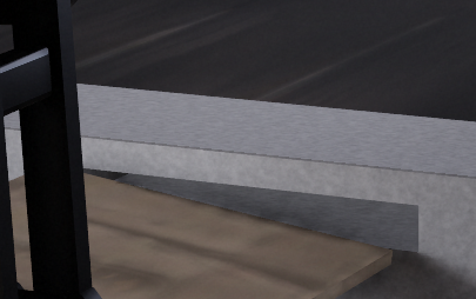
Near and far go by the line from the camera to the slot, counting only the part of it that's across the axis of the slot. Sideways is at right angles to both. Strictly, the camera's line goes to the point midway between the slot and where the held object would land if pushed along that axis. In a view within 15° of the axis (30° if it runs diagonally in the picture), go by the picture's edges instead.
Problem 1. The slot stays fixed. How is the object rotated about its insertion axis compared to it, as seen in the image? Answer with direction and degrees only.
clockwise 7 degrees
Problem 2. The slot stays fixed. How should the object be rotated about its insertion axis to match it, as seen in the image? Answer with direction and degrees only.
counterclockwise 7 degrees
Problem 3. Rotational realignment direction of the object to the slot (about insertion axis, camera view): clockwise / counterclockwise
counterclockwise
